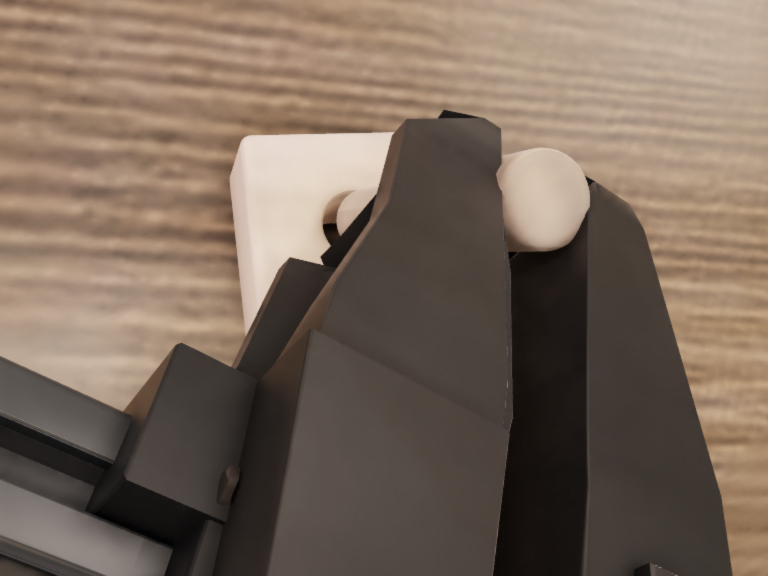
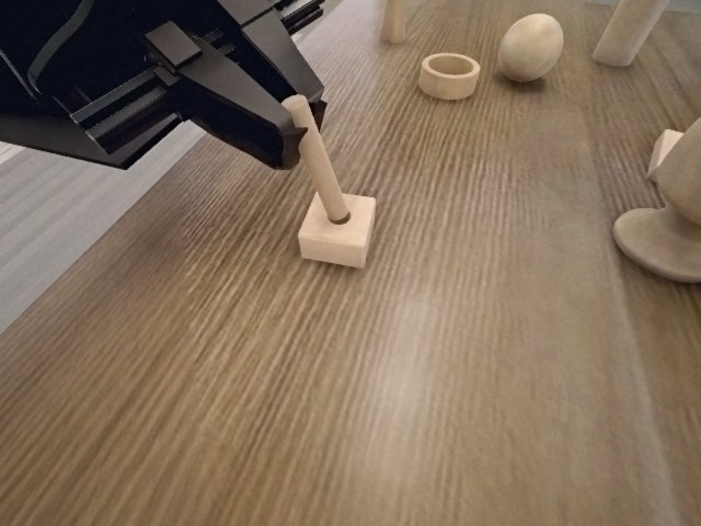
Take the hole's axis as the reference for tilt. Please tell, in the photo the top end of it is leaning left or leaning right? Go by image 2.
left
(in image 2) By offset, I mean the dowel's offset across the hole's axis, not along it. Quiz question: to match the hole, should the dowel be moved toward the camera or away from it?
Away from it
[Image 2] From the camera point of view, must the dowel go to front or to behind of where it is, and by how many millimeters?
To behind, 0.7 mm
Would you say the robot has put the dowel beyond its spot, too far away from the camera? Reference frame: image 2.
No
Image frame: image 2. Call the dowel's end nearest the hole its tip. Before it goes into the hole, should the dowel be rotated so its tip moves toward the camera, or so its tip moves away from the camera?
It should be rotated so its tip moves away from the camera.
